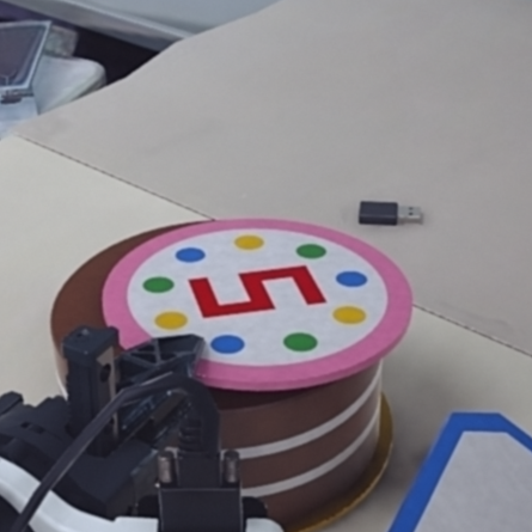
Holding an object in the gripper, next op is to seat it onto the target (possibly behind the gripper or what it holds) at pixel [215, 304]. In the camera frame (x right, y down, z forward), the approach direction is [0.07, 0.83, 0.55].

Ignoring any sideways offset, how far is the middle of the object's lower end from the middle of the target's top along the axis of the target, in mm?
12 mm
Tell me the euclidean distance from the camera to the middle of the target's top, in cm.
49.9 cm
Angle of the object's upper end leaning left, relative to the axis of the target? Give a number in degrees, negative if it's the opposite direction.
-2
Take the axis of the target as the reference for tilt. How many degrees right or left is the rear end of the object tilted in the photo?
2° right.
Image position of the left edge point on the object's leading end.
(103, 300)
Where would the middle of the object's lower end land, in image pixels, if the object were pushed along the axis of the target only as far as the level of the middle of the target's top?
(256, 322)
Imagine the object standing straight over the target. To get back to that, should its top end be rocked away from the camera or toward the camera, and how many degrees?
Toward the camera, 3 degrees.
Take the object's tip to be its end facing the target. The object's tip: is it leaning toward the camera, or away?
toward
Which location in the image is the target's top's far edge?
(214, 218)
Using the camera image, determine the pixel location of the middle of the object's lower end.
(256, 299)
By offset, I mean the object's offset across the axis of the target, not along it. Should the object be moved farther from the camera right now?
Yes
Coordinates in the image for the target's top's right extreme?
(383, 297)
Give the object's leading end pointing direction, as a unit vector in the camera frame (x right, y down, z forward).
[0.03, 0.86, 0.51]
